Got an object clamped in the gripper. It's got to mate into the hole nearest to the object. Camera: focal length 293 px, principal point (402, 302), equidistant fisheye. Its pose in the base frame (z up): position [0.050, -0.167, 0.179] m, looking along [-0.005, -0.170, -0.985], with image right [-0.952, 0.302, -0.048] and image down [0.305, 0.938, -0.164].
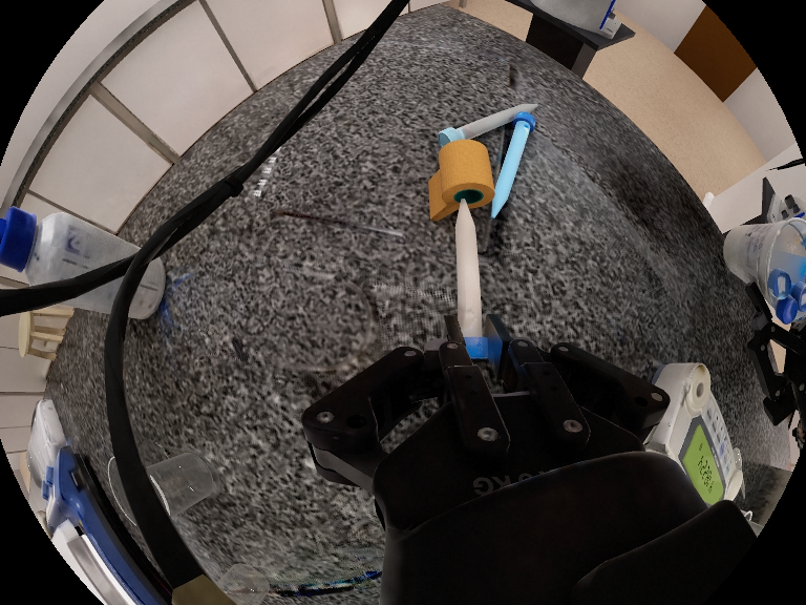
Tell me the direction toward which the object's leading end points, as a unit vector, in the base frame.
[-0.32, -0.94, -0.09]

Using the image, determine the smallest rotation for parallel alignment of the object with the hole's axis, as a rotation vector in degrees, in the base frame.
[-5, 1, 2]
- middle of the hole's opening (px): (468, 196)
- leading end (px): (463, 199)
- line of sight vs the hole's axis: 61 deg
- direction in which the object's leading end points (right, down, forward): [0.02, -0.97, 0.25]
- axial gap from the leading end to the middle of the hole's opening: 1.8 mm
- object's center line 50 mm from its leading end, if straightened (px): (468, 269)
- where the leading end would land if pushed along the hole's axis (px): (462, 197)
